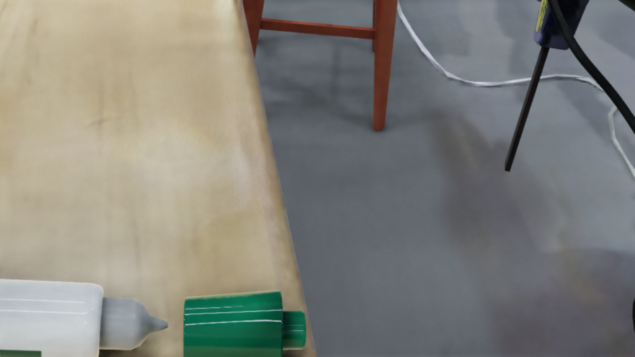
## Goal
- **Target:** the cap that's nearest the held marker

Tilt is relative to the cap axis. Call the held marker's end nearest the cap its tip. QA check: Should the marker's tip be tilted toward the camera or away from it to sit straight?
The tip should be tilted 6.2° toward the camera.

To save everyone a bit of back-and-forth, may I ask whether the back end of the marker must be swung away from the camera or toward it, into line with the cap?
Away

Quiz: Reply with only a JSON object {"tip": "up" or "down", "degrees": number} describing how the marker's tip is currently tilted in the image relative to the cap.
{"tip": "down", "degrees": 2.4}

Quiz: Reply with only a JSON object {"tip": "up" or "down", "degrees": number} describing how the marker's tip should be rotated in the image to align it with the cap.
{"tip": "up", "degrees": 2.4}

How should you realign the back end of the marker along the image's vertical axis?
Tilt it down

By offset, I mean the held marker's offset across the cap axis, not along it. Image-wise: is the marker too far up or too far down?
Too far up
